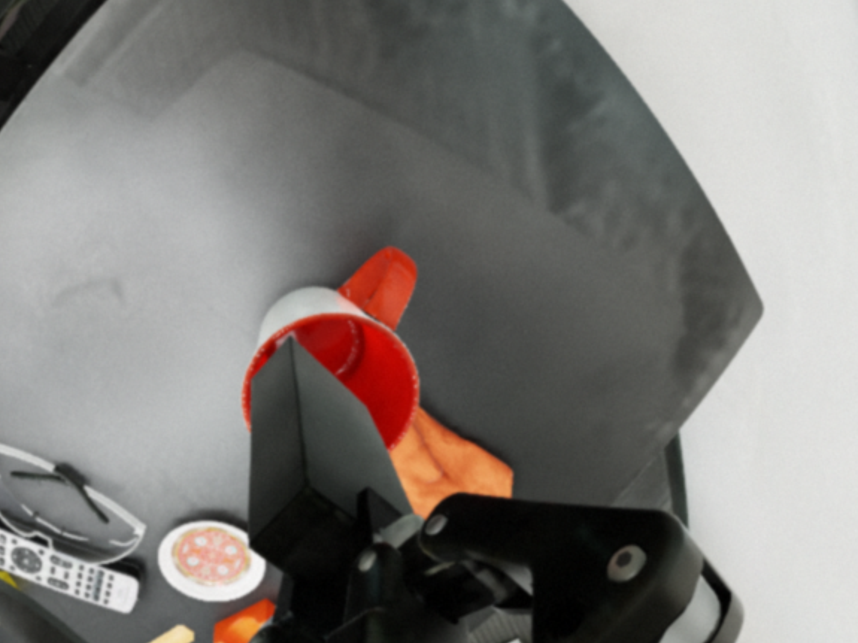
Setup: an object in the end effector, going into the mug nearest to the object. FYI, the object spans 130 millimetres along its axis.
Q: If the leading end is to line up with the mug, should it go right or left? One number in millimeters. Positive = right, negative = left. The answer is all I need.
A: 9.7

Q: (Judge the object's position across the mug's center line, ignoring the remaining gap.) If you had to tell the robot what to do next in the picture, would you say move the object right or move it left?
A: I'd say move it right.

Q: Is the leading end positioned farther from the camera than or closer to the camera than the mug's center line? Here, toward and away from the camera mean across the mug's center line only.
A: closer

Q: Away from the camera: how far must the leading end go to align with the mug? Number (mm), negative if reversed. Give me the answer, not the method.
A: 9.1
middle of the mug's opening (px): (332, 400)
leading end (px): (309, 391)
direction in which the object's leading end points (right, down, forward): [-0.09, -0.22, 0.97]
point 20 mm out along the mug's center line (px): (337, 417)
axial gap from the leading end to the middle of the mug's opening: 3.1 mm
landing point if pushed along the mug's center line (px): (309, 389)
